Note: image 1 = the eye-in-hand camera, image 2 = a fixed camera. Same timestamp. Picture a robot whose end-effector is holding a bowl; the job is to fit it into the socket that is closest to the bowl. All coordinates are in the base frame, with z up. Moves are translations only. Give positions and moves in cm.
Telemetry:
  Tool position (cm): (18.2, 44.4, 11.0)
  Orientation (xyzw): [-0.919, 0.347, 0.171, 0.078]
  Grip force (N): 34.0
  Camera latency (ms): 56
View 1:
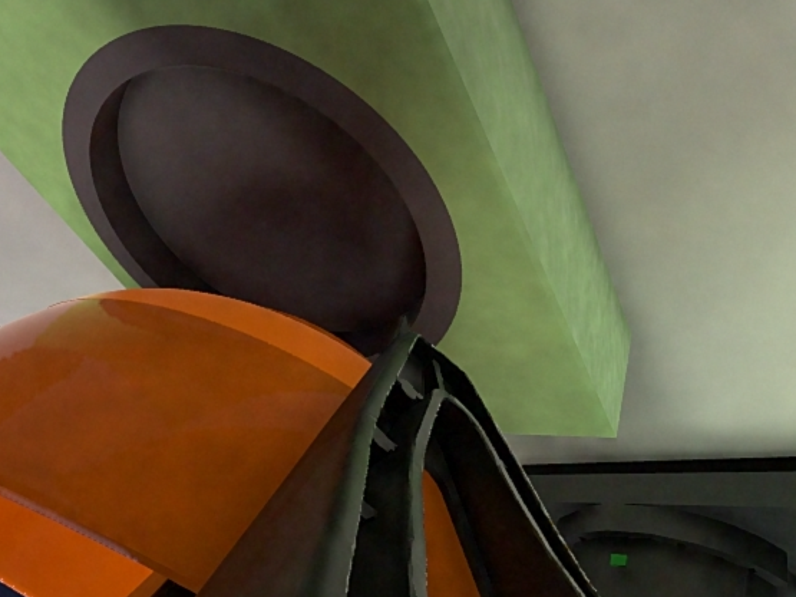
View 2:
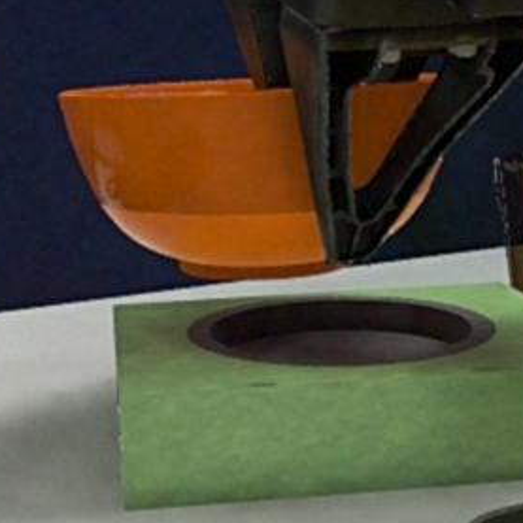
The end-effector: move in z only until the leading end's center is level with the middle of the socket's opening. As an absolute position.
(18.2, 44.4, 8.7)
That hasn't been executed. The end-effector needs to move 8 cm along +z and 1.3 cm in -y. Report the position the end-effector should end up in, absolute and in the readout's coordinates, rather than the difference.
(18.2, 43.1, 19.0)
